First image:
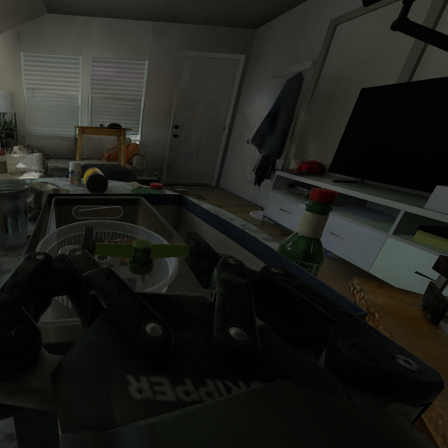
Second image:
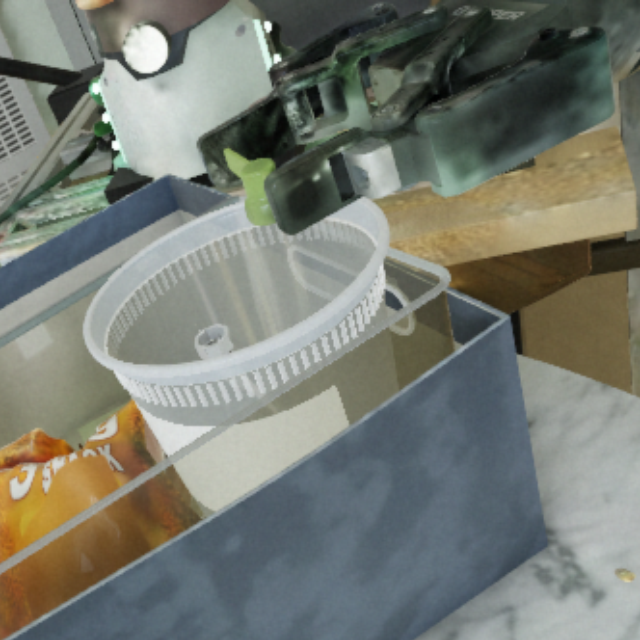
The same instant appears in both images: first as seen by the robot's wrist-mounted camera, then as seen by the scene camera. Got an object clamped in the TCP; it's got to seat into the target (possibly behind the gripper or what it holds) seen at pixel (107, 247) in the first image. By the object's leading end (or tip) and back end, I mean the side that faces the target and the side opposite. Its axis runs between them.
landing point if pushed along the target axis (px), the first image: [139, 269]
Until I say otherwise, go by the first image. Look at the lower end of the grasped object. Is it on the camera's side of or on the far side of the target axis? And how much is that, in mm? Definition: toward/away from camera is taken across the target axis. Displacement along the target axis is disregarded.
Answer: 25.5 mm to the camera's side
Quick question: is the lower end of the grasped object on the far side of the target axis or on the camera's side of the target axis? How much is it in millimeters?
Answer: 25.5 mm to the camera's side
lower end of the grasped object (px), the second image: [271, 217]
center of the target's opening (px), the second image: [226, 271]
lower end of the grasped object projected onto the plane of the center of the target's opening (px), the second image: [271, 217]
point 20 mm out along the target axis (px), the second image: [208, 224]
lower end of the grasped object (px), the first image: [139, 269]
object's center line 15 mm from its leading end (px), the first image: [141, 251]
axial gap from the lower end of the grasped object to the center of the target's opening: 0.2 mm
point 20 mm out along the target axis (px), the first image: [108, 226]
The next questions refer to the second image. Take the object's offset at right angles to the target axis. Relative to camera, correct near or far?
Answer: Near
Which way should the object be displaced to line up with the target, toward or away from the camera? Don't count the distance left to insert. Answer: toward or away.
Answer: toward
